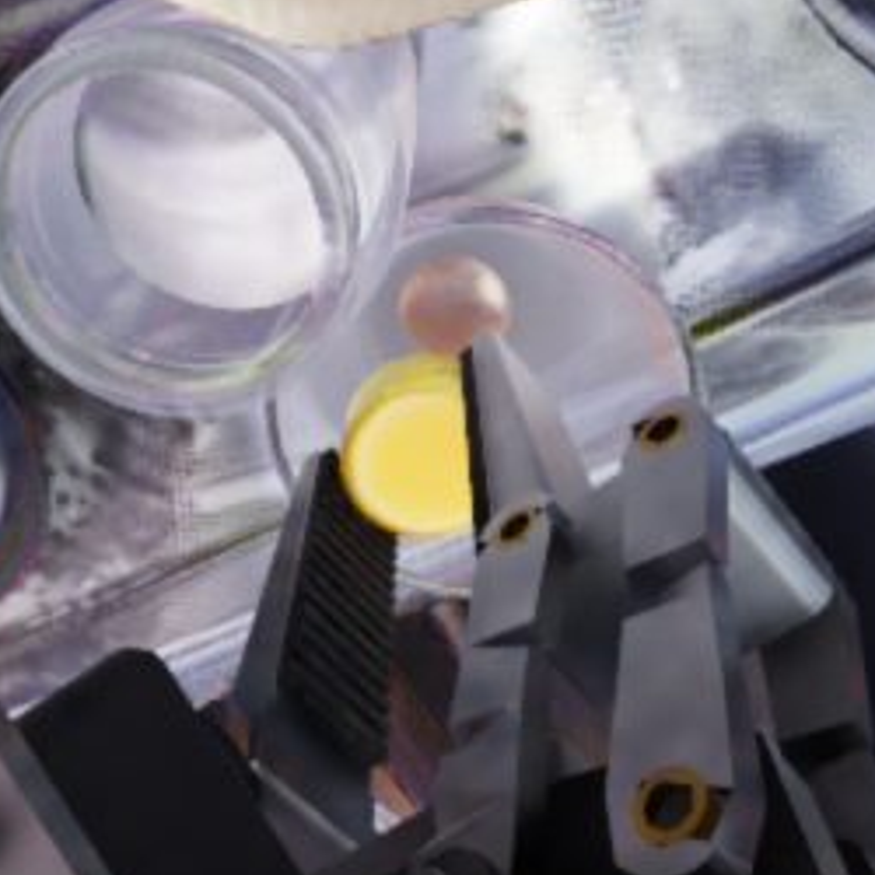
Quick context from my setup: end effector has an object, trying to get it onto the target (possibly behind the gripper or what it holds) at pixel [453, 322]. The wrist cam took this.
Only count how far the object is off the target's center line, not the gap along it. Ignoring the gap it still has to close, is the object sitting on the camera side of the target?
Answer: No

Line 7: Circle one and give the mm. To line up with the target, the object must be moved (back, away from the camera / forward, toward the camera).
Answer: Forward, toward the camera, 9.1 mm

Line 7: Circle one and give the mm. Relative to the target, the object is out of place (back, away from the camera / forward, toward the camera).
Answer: Back, away from the camera, 9.1 mm

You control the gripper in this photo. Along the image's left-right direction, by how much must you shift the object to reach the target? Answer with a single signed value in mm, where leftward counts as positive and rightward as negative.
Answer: -4.4 mm

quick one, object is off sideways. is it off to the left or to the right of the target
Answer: to the left
